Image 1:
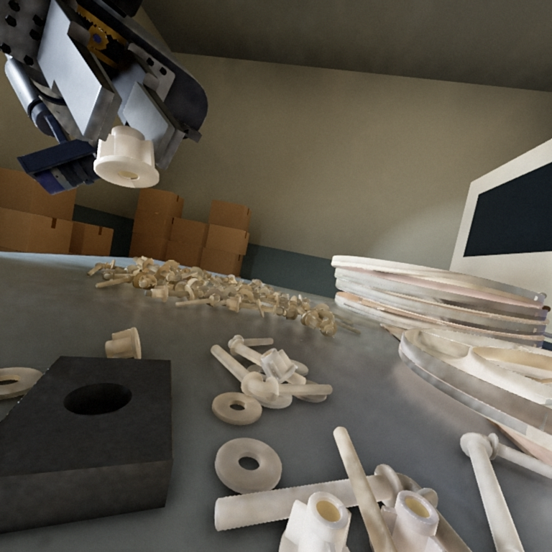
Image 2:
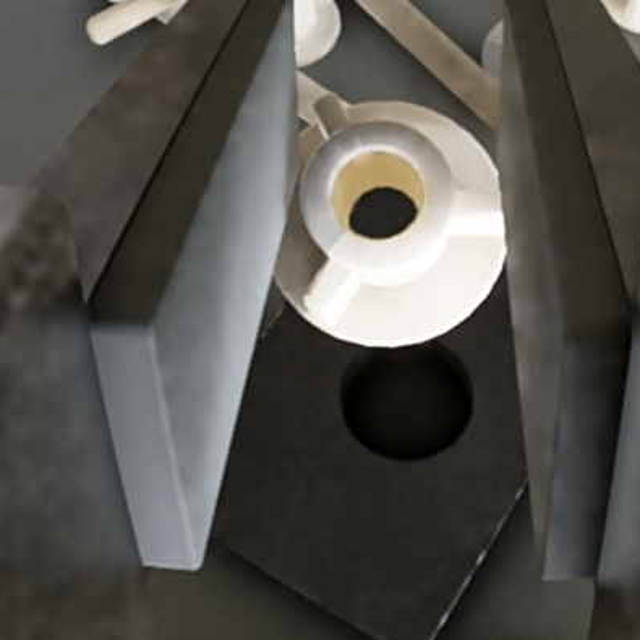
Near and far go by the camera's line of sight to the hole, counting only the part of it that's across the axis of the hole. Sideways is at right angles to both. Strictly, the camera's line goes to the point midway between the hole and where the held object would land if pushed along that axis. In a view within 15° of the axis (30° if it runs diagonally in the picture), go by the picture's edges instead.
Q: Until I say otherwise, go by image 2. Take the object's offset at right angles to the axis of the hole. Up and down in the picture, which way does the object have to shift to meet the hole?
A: Up
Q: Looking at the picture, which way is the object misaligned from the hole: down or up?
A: Down
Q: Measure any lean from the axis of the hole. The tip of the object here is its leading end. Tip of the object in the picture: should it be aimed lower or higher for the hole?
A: lower
